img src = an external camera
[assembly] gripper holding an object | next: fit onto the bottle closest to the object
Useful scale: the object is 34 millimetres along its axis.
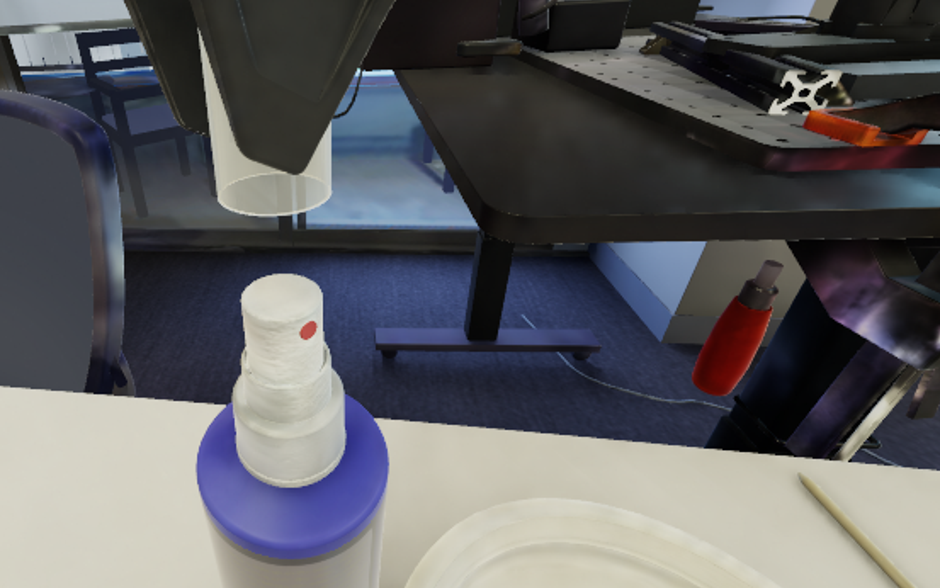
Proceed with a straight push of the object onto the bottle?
No. Shift the object 3.4 mm closer to the camera. Then push it straight on.
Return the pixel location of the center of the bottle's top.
(281, 293)
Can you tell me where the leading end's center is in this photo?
(274, 192)
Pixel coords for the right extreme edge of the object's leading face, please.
(331, 189)
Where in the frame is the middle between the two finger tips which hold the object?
(234, 148)
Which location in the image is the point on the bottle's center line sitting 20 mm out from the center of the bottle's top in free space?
(275, 207)
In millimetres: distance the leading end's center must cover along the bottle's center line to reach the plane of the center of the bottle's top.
21.6 mm
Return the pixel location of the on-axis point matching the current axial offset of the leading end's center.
(274, 199)
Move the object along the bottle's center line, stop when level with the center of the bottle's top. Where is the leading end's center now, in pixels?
(281, 285)
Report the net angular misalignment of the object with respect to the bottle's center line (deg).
1 degree
